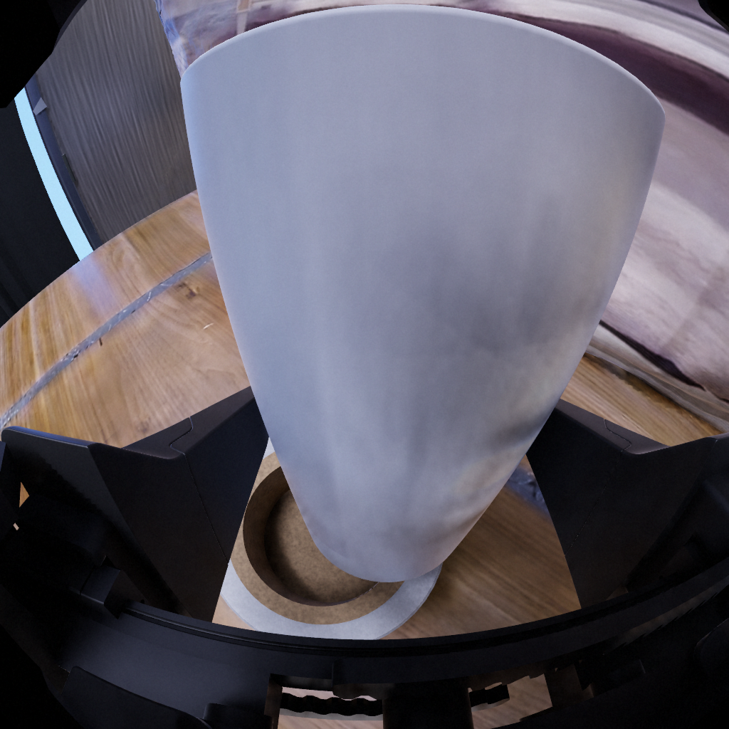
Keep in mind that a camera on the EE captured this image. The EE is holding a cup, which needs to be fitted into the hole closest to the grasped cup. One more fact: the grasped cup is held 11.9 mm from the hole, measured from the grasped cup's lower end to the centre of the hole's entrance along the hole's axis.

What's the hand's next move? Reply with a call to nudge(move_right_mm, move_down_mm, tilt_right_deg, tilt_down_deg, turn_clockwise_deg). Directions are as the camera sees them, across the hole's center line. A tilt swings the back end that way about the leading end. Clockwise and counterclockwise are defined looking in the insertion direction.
nudge(-31.4, 7.6, -2, 16, 0)
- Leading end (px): (386, 508)
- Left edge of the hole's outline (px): (243, 522)
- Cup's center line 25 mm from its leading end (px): (390, 478)
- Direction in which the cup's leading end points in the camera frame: [-0.01, 0.79, 0.61]
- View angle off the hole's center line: 12 degrees
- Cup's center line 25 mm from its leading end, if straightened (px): (388, 494)
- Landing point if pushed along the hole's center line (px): (385, 513)
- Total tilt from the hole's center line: 16 degrees
